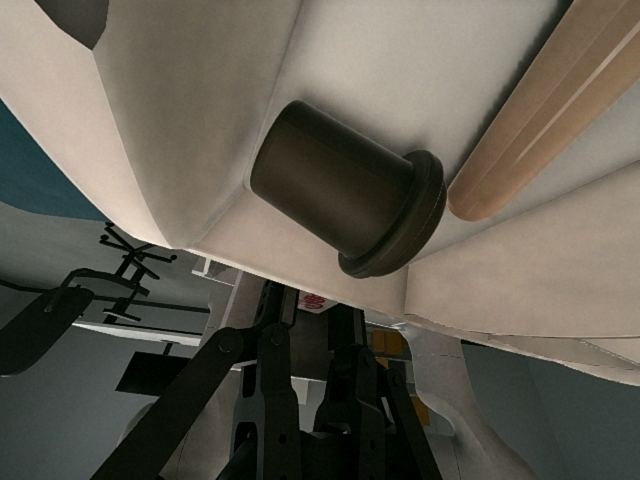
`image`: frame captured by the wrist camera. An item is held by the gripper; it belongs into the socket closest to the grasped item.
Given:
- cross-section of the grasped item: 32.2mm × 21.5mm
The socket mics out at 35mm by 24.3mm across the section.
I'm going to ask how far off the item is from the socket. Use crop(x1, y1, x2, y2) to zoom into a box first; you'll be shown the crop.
crop(230, 260, 340, 370)
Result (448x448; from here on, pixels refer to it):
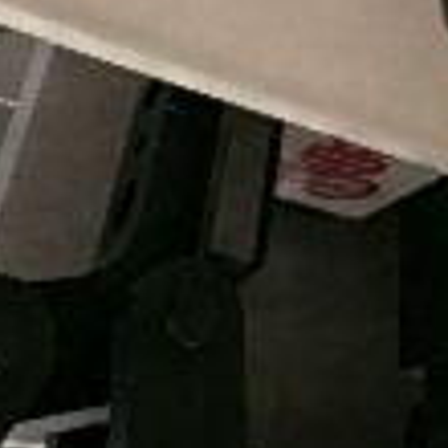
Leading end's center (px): [282, 135]
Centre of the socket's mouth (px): [282, 132]
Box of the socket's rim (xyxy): [168, 38, 379, 228]
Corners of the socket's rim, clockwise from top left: [200, 38], [379, 94], [365, 228], [168, 178]
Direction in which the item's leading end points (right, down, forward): [-0.54, 0.51, 0.67]
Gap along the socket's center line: 2.2 mm
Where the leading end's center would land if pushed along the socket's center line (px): [277, 139]
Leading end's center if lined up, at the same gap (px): [287, 129]
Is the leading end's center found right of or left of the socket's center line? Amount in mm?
Left, 0.9 mm
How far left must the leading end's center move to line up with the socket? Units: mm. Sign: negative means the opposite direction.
-0.9
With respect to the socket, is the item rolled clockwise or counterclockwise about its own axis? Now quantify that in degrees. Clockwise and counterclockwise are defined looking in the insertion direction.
0.0°
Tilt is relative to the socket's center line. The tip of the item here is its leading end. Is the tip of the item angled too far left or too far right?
Too far left
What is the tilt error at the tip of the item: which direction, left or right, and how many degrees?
Left, 4.8°
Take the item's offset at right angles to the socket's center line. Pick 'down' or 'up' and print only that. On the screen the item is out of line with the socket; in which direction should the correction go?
up
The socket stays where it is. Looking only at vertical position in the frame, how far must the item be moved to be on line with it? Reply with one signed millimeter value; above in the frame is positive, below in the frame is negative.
+1.3 mm
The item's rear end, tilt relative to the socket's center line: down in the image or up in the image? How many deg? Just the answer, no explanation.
Up, 5.4°
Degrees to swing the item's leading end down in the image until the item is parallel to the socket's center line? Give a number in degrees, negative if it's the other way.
-5.4
